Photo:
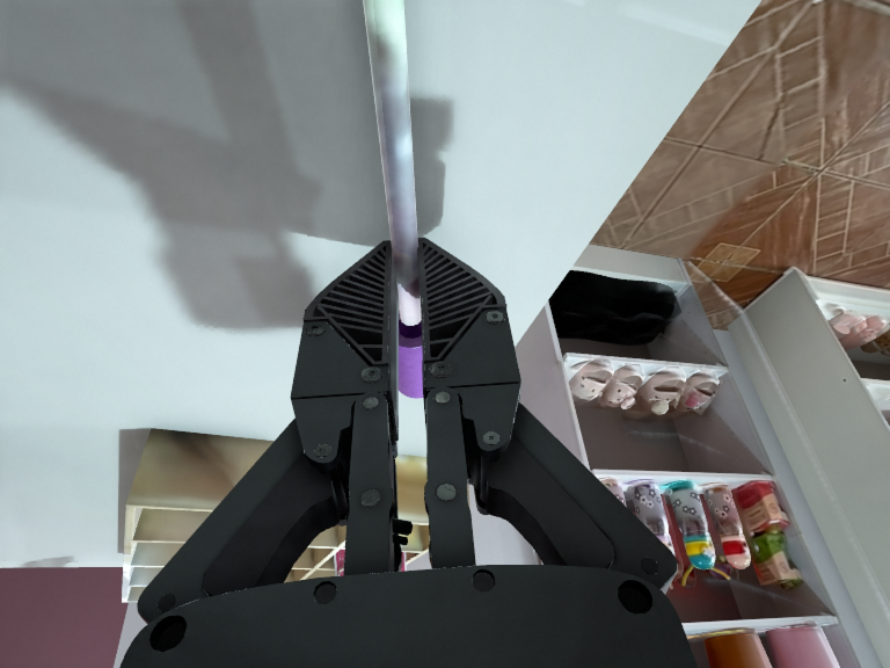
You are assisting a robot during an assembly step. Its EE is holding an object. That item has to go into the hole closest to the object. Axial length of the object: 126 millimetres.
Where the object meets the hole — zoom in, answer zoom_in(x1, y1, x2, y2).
zoom_in(340, 250, 460, 370)
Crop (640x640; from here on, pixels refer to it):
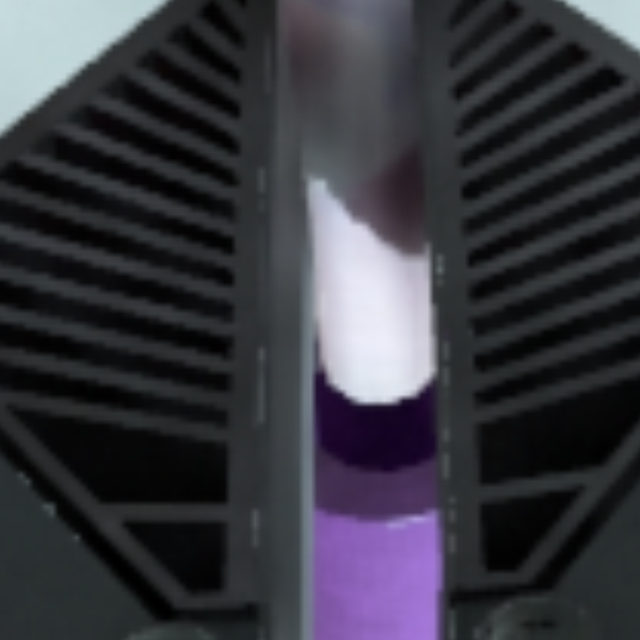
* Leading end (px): (382, 371)

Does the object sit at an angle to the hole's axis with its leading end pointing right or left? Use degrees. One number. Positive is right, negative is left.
-0.6
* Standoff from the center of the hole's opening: 0.8 mm

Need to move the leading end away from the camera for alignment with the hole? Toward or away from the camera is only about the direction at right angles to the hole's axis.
No

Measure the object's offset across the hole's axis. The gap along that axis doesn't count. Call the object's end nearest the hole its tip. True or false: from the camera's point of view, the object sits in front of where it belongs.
False
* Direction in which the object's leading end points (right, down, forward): [0.00, 0.57, 0.82]
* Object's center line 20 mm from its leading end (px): (367, 202)
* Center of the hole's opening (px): (384, 405)
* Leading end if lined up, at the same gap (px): (384, 398)
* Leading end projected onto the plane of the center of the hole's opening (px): (382, 377)
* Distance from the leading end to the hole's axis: 2.6 mm
